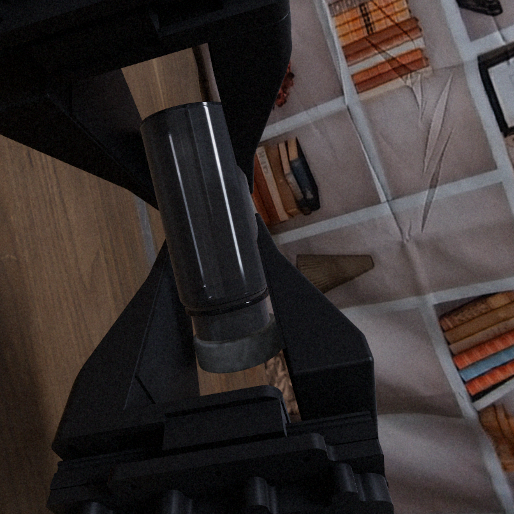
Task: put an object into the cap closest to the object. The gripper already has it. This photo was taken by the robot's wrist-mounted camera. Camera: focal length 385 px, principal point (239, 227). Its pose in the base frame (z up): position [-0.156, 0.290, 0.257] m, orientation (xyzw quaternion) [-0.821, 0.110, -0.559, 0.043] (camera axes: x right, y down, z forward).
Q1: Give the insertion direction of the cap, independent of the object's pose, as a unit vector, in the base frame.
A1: [0.00, -1.00, 0.01]

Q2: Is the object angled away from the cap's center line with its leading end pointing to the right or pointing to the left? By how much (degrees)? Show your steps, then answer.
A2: Leading end at (233, 326)
50 mm back along its center line: (205, 204)
If it were straight, that would be at (202, 204)
The difference has a component of 2.7 px to the right
At about 2.54 px/mm, that's 2.7 / 2.54 = 1.1 mm
Its back end leans asin(1.1 / 50) = 1° that way, so its leading end points to the left
So: 1° left

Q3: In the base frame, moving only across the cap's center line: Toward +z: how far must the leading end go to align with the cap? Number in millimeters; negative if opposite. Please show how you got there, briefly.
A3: Move to the right ≈ 0.6 mm, along [0.44, 0.01, 0.90]
Move further from the camera ≈ 1.8 mm, along [0.90, 0.00, -0.44]
z: 0.6 × 0.9 + 1.8 × -0.44 = -0.3 mm
So: -0.3

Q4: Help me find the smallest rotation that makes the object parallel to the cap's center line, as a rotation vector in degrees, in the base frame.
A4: [-1, 0, 1]

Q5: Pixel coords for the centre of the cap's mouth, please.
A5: (235, 327)

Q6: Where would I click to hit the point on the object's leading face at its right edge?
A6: (269, 317)

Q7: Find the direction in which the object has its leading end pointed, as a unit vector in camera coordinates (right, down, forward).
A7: [0.22, 0.98, 0.04]

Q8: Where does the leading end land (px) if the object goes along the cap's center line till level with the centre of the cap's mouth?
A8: (233, 328)
